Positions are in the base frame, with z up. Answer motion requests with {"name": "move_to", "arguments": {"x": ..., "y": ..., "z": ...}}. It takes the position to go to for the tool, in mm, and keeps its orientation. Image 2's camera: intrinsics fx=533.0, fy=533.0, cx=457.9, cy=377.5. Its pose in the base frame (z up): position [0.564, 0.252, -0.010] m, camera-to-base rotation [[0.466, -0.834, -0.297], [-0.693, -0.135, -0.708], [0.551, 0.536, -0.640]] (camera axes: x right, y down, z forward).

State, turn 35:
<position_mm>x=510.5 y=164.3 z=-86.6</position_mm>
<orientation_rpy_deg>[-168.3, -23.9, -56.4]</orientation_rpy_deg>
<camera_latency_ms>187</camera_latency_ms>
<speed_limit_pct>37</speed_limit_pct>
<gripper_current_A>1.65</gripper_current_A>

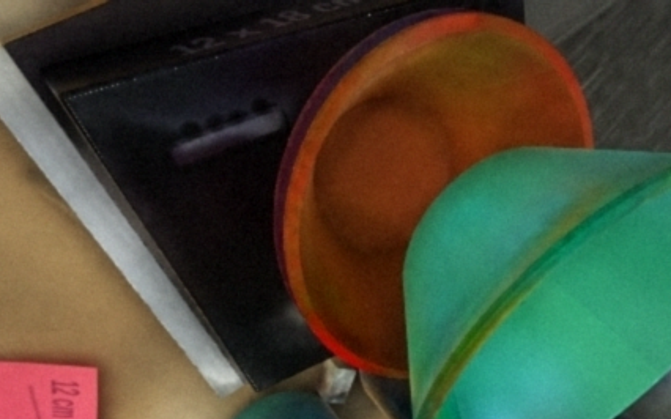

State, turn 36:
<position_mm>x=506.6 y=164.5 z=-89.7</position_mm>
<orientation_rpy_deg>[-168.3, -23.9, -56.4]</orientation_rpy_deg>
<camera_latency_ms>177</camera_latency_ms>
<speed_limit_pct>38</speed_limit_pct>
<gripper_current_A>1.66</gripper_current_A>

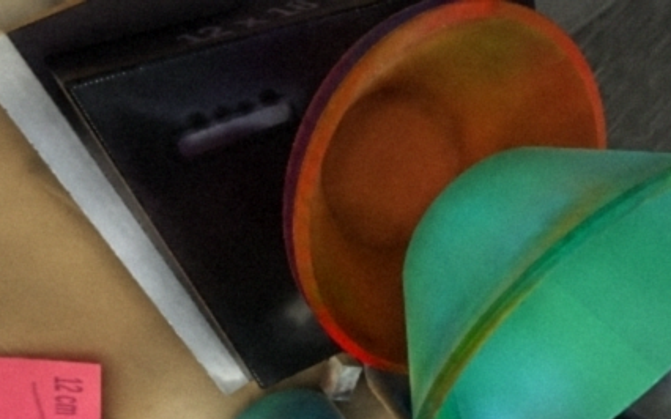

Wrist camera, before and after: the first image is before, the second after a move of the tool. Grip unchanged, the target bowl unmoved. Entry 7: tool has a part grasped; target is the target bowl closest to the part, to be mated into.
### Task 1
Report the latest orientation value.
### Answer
[-168.3, -23.9, -56.4]
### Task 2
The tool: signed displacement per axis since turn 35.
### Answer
x=-3.9 y=0.2 z=-3.1
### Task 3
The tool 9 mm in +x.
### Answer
{"name": "move_to", "arguments": {"x": 515.6, "y": 164.5, "z": -89.7}}
